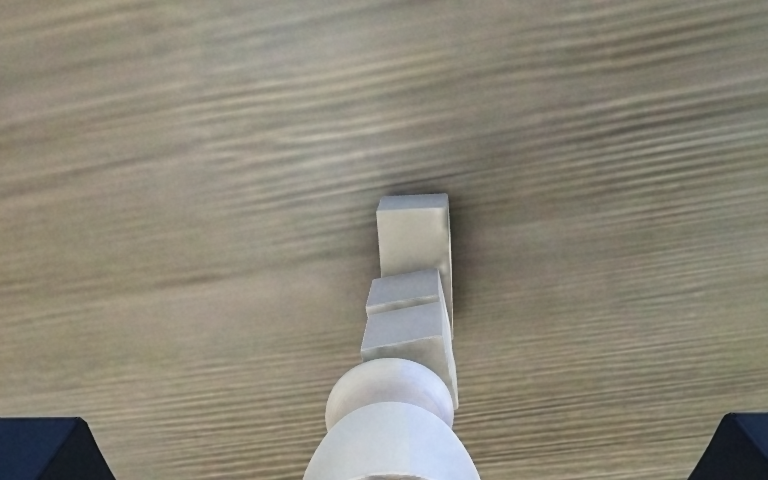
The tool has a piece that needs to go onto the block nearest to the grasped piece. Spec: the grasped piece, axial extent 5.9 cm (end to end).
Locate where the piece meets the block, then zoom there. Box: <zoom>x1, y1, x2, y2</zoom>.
<zoom>290, 250, 520, 480</zoom>
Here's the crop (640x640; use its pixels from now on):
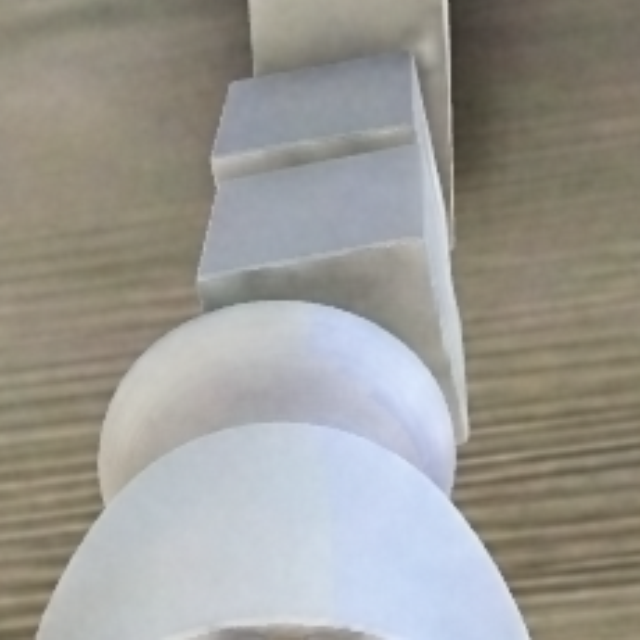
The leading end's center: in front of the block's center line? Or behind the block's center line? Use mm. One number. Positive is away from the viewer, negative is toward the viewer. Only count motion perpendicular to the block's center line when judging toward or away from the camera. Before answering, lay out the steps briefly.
Leading end at (277, 455), block at (333, 366)
Gap along the axis ≈ 15.7 mm
Pushed straight on, it lands at (284, 381)
Its miss has a component of 18.3 px away from the viewer
Scale that way ≈ 7.04 px/mm
Offset = 18.3 / 7.04 = 2.6 mm
=> 2.6
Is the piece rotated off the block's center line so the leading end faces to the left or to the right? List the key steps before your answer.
Leading end at (277, 455)
20 mm back along its center line: (279, 566)
If it were straight, that would be at (266, 567)
The difference has a component of 12.6 px to the right
At about 9.59 px/mm, that's 12.6 / 9.59 = 1.3 mm
Its back end leans asin(1.3 / 20) = 4° that way, so its leading end points to the left
=> Left
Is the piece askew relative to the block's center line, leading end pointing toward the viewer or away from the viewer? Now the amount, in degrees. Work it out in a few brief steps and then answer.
Leading end at (277, 455)
20 mm back along its center line: (279, 566)
If it were straight, that would be at (266, 567)
The difference has a component of 1.4 px toward the viewer
At about 8.02 px/mm, that's 1.4 / 8.02 = 0.2 mm
Its back end leans asin(0.2 / 20) = 1° that way, so its leading end points away from the viewer
=> Away, 1°
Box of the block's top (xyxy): [189, 239, 473, 486]
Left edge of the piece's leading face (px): (98, 447)
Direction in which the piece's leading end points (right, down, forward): [0.00, -0.31, 0.95]
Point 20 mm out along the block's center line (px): (329, 461)
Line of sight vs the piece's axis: 34°
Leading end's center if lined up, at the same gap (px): (330, 439)
